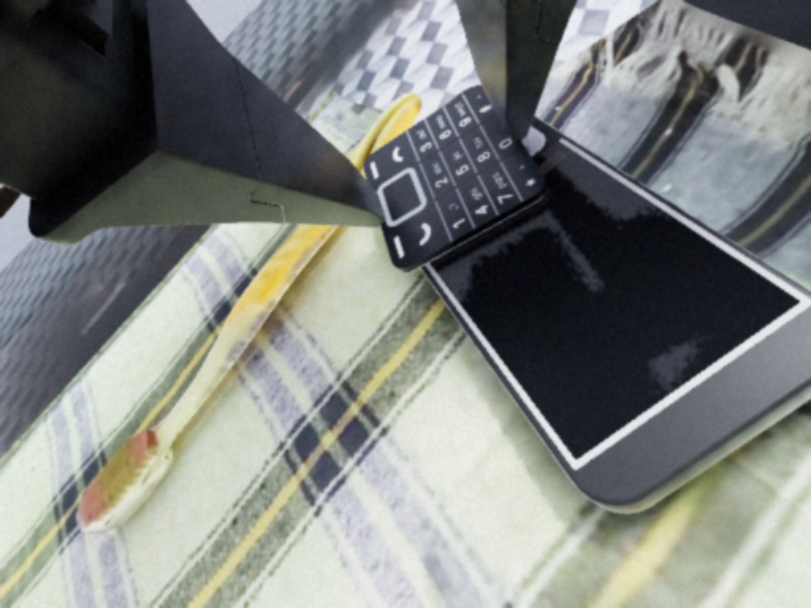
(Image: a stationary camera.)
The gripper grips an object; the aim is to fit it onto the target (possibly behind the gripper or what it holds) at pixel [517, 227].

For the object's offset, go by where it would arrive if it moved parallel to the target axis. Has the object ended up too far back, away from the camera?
Yes
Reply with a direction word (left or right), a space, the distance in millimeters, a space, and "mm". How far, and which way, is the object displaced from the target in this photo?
left 8.4 mm
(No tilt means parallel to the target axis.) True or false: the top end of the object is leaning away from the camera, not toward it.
False
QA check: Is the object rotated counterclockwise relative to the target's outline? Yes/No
No
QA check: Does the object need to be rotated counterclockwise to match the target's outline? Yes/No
Yes
